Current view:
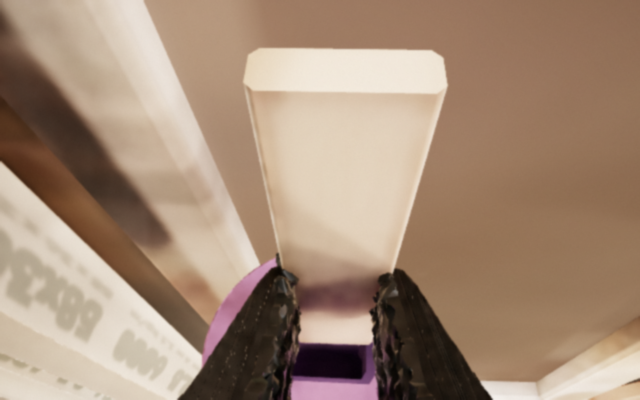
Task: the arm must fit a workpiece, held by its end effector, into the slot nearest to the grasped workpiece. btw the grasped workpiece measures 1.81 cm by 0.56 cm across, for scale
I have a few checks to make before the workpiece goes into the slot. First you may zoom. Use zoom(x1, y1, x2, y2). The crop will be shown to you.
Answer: zoom(250, 160, 490, 400)
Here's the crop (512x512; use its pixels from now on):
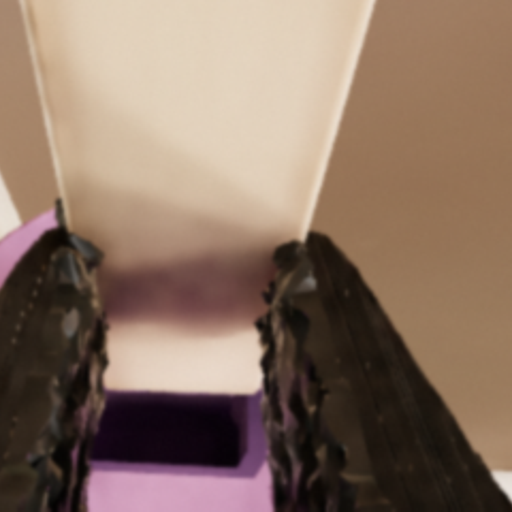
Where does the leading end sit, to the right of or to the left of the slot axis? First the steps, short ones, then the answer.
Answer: Leading end at (180, 366), slot at (148, 413)
Gap along the axis ≈ 11.2 mm
Pushed straight in, it lands at (181, 393)
Its miss has a component of 33.1 px to the right
Scale that way ≈ 8.26 px/mm
Offset = 33.1 / 8.26 = 4.0 mm
Final answer: Right
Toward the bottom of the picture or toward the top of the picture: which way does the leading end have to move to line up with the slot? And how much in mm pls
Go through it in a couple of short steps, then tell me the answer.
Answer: Leading end at (180, 366), slot at (148, 413)
Gap along the axis ≈ 11.2 mm
Pushed straight in, it lands at (181, 393)
Its miss has a component of 19.6 px toward the top of the picture
Scale that way ≈ 8.41 px/mm
Offset = 19.6 / 8.41 = 2.3 mm
Final answer: Down, 2.3 mm
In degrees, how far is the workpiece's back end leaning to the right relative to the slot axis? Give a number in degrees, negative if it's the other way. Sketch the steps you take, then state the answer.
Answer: Leading end at (180, 366)
50 mm back along its center line: (189, 152)
If it were straight, that would be at (177, 152)
The difference has a component of 11.5 px to the right
At about 14.5 px/mm, that's 11.5 / 14.5 = 0.8 mm
Its back end leans asin(0.8 / 50) = 1° that way, so its leading end points to the left
Final answer: 1
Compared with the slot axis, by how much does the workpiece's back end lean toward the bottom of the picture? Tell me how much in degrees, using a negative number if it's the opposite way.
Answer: 0
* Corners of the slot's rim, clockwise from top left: (54, 361), (248, 370), (248, 468), (44, 458)
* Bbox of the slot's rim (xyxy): [44, 361, 248, 468]
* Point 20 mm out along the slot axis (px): (142, 364)
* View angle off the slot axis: 14 degrees
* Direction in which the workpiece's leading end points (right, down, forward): [0.02, 0.54, 0.84]
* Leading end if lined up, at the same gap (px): (145, 387)
